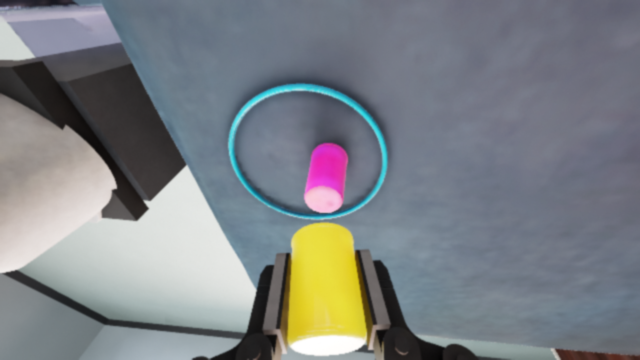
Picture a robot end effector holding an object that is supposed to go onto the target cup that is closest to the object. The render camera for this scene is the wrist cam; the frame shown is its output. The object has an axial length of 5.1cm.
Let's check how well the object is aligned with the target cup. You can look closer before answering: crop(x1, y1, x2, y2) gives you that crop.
crop(200, 110, 450, 360)
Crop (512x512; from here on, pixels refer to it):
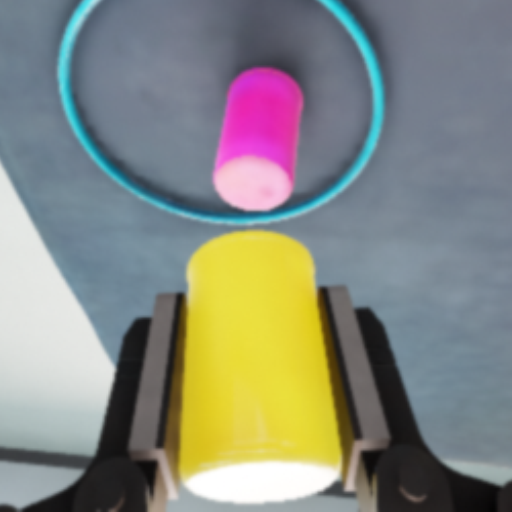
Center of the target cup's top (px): (252, 186)
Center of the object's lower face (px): (250, 271)
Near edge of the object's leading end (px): (256, 230)
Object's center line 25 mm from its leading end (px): (255, 355)
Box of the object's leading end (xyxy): [187, 230, 313, 305]
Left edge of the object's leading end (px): (187, 270)
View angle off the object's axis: 55°
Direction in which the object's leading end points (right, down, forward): [-0.04, -0.63, 0.77]
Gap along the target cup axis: 33.1 mm
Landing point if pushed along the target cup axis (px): (260, 191)
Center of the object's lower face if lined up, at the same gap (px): (241, 266)
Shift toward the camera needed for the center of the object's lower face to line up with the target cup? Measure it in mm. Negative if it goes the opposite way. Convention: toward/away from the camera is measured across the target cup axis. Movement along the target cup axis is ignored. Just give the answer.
+1.9
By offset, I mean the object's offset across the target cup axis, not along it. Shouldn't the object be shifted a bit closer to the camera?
Yes
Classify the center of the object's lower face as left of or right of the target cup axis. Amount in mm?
3.0 mm right
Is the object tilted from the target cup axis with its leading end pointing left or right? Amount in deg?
9° left
